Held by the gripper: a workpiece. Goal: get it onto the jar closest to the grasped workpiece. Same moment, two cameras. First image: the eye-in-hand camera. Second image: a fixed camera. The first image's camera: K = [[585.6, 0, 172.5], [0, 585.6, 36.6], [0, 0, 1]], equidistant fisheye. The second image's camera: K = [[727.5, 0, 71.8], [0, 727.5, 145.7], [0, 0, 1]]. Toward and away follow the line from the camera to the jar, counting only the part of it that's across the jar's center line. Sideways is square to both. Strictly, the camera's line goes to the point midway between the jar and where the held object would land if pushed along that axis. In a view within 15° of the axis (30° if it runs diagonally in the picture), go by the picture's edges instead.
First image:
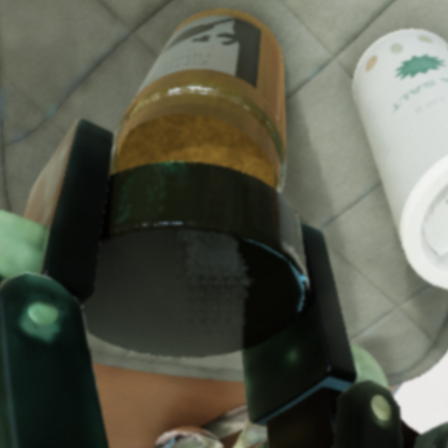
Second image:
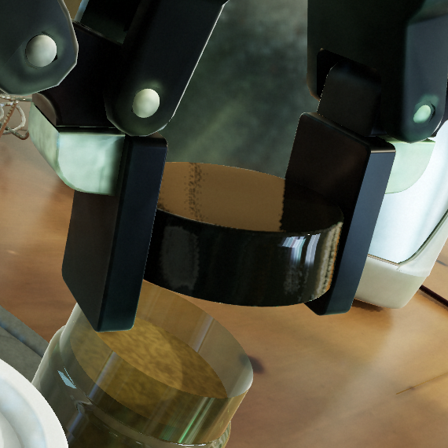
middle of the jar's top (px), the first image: (194, 176)
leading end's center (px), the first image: (182, 243)
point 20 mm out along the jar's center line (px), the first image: (181, 224)
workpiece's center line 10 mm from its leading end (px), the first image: (181, 287)
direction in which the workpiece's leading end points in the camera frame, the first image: [0.04, -0.53, 0.85]
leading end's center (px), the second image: (217, 256)
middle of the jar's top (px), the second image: (149, 364)
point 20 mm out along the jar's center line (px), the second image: (188, 288)
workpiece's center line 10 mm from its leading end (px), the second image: (224, 209)
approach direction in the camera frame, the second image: [-0.38, 0.88, 0.28]
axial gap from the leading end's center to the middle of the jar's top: 30 mm
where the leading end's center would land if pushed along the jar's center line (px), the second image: (155, 375)
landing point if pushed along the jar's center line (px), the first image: (202, 166)
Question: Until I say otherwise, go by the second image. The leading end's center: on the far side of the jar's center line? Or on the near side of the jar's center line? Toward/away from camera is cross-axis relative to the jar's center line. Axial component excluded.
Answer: near side
